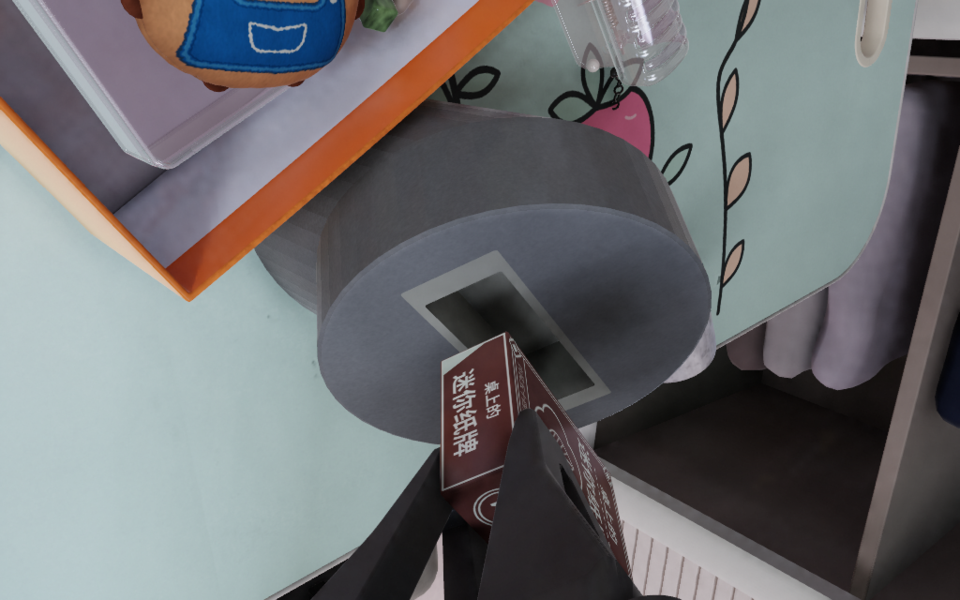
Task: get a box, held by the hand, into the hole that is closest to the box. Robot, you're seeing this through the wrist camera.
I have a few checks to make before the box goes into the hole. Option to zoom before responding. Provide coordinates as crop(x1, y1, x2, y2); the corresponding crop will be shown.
crop(390, 250, 710, 570)
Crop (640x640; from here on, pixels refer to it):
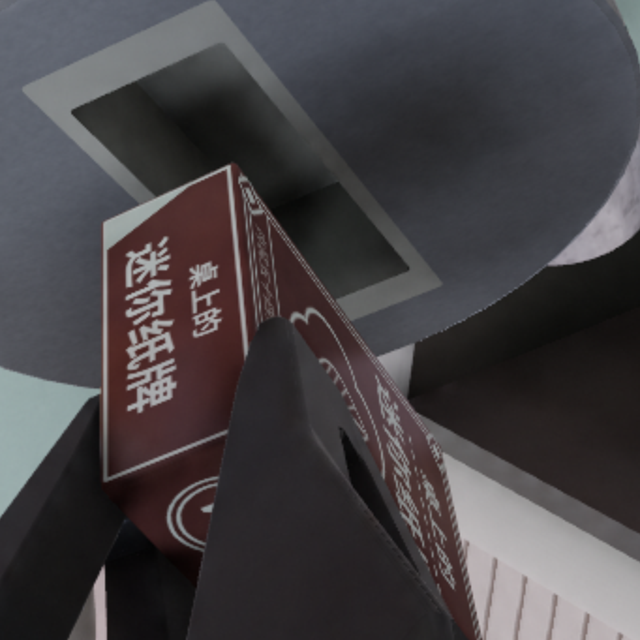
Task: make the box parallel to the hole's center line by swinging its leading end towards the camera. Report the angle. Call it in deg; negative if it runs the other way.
14
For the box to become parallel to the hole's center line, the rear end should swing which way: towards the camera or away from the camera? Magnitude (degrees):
Away, 14°
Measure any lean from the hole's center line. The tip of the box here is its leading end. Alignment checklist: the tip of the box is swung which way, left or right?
right
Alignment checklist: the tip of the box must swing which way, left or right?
left
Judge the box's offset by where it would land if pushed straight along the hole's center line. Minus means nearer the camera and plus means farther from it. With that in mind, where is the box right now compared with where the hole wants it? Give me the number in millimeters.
+3.2 mm
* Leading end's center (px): (282, 340)
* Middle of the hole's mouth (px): (255, 197)
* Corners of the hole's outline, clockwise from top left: (68, 111), (222, 40), (411, 269), (281, 320)
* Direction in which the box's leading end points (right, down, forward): [-0.04, -0.61, 0.79]
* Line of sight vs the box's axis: 47°
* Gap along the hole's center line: 21.0 mm
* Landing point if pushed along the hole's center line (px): (255, 211)
